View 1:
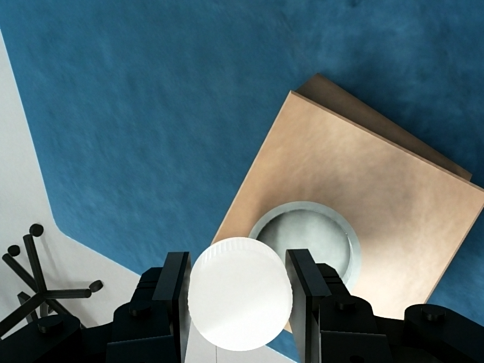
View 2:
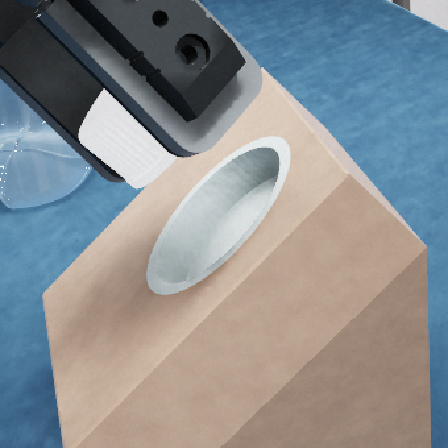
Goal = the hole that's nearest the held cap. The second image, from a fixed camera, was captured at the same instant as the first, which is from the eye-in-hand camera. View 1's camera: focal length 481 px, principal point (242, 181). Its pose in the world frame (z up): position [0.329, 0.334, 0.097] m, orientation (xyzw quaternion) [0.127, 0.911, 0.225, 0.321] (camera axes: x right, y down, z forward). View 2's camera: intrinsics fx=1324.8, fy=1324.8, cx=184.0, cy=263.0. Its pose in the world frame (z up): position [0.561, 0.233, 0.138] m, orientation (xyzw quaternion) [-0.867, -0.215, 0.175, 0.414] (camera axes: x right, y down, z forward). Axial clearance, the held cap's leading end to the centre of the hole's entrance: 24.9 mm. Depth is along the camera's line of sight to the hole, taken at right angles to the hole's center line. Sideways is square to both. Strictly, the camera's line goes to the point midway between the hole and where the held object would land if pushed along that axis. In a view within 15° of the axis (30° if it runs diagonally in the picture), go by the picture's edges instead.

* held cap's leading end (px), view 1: (238, 285)
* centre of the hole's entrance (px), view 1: (302, 258)
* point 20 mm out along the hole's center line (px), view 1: (304, 275)
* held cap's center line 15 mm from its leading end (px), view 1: (240, 301)
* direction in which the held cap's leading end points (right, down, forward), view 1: [-0.05, -0.10, 0.99]
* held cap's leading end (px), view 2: (185, 123)
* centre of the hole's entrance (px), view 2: (216, 214)
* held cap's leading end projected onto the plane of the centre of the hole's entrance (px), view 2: (273, 202)
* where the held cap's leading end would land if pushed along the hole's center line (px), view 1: (245, 264)
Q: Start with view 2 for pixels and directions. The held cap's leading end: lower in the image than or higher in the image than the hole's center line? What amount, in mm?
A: higher, 9.6 mm
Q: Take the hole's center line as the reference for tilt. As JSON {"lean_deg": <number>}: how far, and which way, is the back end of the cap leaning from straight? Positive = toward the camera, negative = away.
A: {"lean_deg": -7}
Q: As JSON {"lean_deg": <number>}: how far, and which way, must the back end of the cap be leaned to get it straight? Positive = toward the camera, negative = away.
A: {"lean_deg": 7}
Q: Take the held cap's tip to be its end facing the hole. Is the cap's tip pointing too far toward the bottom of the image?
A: No
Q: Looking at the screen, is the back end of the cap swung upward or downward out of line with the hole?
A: downward
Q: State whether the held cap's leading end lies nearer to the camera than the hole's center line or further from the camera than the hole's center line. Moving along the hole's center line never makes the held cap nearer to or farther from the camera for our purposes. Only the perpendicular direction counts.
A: nearer
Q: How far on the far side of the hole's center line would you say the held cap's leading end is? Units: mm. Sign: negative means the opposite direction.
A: -18.9
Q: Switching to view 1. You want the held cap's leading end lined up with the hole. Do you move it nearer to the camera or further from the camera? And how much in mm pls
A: nearer, 4.6 mm
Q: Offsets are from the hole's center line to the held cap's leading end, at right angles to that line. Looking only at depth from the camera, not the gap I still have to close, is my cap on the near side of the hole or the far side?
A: It's on the far side.
